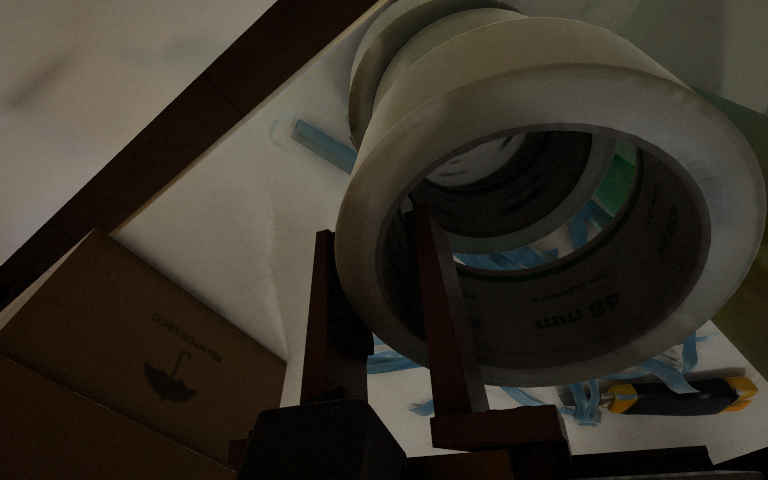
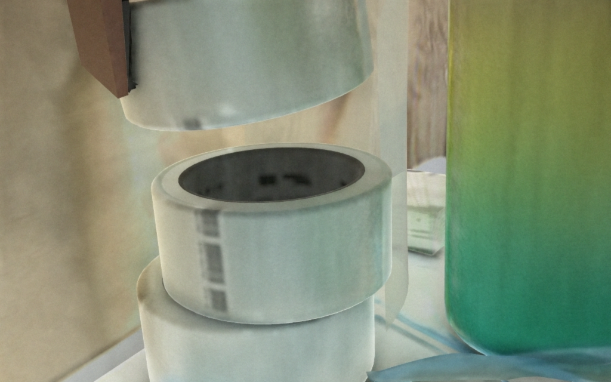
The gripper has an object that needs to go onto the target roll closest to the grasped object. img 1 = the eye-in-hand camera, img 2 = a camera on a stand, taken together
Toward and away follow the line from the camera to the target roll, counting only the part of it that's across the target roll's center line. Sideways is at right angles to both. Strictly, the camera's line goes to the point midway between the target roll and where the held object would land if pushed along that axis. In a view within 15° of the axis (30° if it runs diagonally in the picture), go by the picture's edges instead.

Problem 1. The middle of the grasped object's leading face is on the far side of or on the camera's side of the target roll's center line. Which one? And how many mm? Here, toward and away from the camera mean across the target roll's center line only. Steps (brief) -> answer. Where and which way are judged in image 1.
Image 1: leading end at (510, 184), target roll at (495, 159)
Image 2: leading end at (250, 87), target roll at (271, 171)
Let g be the gap along the axis, d the offset away from image 1's camera, and s the offset to the right in image 1
s ≈ 0.1 mm
In image 1 it looks 10.1 mm out along the axis: 0.49 g + 0.87 d = 10.1
In image 2 it looks 36.6 mm out along the axis: 0.96 g - 0.18 d + 0.22 s = 36.6
Solving: g = 36.4 mm, d = -8.9 mm
Answer: camera's side, 8.9 mm
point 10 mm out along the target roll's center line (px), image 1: (501, 170)
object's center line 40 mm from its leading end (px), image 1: (526, 257)
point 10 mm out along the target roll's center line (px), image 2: (270, 149)
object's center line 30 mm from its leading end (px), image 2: (235, 16)
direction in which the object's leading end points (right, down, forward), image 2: [0.17, 0.90, 0.40]
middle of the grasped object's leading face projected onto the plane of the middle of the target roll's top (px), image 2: (256, 168)
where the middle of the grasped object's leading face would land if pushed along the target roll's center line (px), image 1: (486, 143)
